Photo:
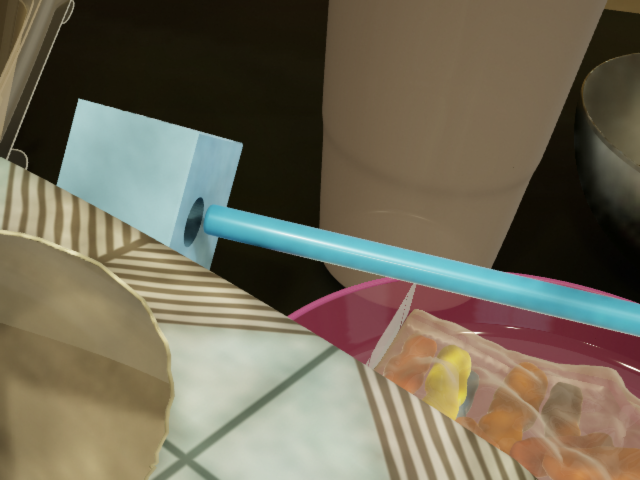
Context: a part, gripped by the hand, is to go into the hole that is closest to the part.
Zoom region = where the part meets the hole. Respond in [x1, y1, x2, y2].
[140, 140, 300, 300]
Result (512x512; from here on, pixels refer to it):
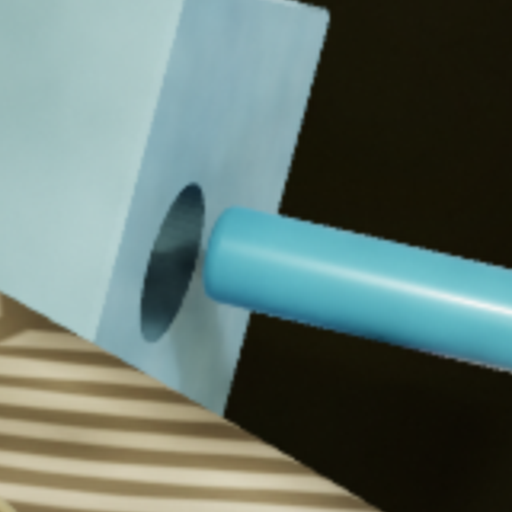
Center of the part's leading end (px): [212, 250]
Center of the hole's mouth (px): [172, 263]
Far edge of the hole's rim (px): [194, 269]
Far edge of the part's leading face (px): [221, 253]
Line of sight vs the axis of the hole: 74.1°
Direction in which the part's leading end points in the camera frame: [-0.97, -0.23, 0.08]
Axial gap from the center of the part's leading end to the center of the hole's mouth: 2.9 mm
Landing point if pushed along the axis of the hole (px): [174, 239]
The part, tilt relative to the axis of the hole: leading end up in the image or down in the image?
Down
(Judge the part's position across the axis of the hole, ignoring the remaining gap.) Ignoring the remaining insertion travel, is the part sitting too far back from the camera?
No.
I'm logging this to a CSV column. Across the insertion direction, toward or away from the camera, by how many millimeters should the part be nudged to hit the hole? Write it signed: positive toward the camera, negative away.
-1.3
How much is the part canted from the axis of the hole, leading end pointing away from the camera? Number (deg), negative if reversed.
-4.1
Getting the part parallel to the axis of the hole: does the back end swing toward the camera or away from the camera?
Toward
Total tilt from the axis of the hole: 5.1°
